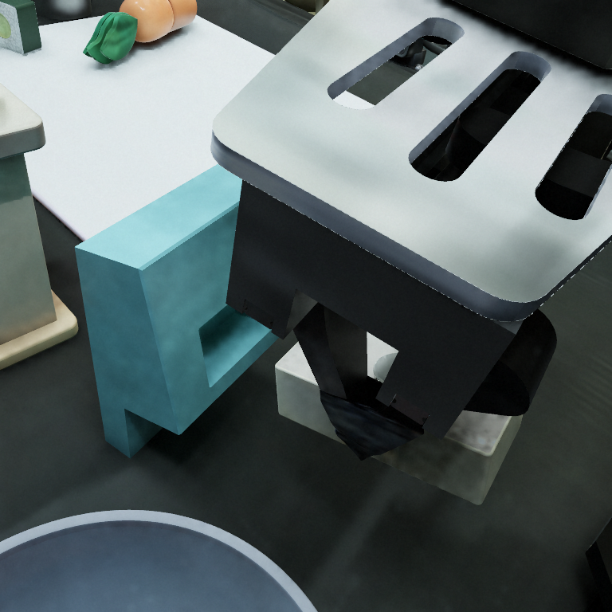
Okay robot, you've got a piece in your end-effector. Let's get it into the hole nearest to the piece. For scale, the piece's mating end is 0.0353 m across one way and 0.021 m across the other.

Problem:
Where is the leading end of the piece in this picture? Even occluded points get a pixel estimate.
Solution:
(304, 359)
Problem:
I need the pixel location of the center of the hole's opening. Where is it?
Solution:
(240, 327)
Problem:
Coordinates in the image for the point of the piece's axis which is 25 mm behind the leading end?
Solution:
(370, 385)
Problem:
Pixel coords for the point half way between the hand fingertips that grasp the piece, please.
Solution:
(380, 391)
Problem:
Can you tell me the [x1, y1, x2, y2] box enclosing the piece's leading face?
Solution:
[272, 308, 331, 414]
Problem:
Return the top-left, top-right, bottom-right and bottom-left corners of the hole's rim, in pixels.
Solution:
(198, 329), (269, 269), (274, 326), (209, 388)
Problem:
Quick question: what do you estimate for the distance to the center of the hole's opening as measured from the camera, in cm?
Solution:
22.8 cm
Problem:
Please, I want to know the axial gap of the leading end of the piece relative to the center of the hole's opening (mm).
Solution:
30.4
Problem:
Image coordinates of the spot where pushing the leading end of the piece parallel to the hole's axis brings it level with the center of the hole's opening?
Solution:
(232, 333)
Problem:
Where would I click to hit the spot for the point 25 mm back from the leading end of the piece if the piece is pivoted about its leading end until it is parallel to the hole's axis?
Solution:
(370, 384)
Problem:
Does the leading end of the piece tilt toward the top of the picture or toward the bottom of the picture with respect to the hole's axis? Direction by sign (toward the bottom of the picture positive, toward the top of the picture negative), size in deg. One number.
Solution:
-1
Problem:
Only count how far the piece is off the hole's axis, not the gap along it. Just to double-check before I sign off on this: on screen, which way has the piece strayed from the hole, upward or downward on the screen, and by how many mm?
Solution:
Downward, 2.8 mm
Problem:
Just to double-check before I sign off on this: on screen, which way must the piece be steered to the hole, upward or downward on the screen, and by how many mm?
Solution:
Upward, 2.8 mm
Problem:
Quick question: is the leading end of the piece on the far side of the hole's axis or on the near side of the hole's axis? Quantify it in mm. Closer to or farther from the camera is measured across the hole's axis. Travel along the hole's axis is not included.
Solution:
3.5 mm to the near side
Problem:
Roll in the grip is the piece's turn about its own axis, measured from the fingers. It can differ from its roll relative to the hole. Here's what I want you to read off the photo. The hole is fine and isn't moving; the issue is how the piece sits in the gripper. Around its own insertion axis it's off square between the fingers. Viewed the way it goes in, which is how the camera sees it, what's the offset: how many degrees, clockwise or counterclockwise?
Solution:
6 degrees clockwise
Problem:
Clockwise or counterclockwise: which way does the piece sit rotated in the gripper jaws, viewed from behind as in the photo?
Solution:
Clockwise
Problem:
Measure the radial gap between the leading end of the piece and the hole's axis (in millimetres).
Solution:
4.5
